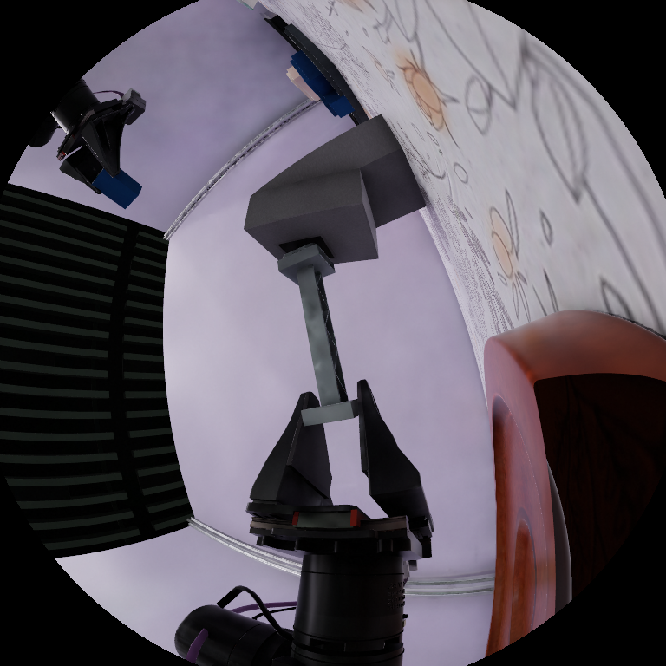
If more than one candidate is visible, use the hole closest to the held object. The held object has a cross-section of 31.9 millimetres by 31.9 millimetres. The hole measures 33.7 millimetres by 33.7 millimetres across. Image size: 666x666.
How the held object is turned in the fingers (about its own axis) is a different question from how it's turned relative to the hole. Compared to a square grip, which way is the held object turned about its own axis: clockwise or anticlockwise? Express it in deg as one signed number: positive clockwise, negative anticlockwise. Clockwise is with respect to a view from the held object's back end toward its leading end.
-2.4
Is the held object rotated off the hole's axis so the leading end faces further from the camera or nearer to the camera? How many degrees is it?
6.2° further
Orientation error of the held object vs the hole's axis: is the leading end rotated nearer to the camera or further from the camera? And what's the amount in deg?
6.2° further
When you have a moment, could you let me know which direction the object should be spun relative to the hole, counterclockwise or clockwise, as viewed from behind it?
Clockwise
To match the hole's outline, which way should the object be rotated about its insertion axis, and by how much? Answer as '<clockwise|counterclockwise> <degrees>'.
clockwise 4.3
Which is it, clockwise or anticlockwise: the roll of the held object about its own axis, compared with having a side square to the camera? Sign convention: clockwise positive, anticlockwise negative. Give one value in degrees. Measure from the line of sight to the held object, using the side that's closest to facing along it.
-21.2
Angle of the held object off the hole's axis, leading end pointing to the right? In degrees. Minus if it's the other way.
-10.7
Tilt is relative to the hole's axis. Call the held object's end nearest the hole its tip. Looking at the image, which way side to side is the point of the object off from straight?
Left
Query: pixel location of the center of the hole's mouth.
(307, 250)
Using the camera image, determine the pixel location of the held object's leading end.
(305, 256)
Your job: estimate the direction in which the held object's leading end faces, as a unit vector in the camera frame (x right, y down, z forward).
[-0.20, -0.94, 0.27]
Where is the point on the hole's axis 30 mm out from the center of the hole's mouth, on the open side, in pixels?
(305, 286)
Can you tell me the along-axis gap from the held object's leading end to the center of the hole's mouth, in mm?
5.3
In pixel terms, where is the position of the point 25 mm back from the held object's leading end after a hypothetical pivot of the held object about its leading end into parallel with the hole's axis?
(304, 286)
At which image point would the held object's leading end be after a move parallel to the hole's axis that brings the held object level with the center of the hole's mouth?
(305, 250)
